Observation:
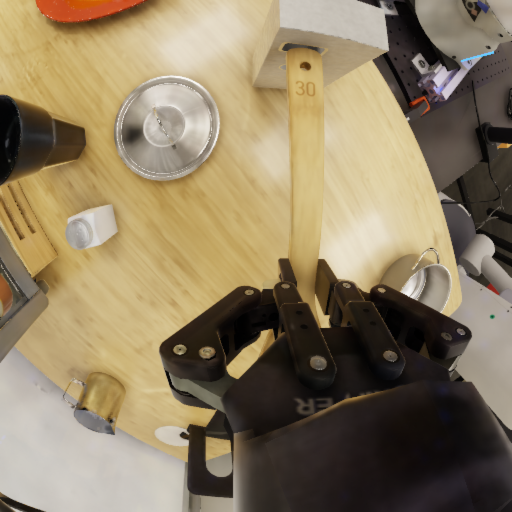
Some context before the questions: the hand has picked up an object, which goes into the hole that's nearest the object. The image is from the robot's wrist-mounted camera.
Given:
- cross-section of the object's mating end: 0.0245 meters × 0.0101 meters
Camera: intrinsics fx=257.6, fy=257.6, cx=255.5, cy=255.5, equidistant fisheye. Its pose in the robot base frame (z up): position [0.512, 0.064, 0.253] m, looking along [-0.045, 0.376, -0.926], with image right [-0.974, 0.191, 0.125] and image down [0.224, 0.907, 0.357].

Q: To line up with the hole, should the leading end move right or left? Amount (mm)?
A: Right, 0.2 mm
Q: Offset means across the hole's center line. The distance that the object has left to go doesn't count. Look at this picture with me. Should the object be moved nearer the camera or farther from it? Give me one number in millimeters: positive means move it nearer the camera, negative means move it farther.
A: -3.8 mm
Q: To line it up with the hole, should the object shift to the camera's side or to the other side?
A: the other side
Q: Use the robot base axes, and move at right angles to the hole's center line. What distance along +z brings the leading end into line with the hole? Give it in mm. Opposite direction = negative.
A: -3.6
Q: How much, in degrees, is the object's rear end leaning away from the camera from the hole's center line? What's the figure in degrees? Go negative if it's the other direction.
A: -8
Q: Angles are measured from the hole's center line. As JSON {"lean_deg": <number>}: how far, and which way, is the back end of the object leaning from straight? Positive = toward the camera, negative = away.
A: {"lean_deg": 8}
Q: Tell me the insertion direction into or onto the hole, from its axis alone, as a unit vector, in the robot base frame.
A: [-0.20, -0.98, 0.00]
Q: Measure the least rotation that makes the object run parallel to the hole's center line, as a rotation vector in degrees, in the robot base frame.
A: [-8, 2, 1]
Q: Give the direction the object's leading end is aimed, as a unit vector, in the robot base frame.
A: [-0.22, -0.96, -0.15]
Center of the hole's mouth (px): [303, 49]
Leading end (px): [303, 50]
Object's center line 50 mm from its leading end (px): [305, 111]
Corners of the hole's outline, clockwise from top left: [285, 42], [326, 48], [318, 55], [281, 50]
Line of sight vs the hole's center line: 65°
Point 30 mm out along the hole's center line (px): [304, 85]
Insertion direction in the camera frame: [0.00, -0.93, -0.36]
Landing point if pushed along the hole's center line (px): [303, 47]
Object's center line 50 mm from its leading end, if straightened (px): [303, 114]
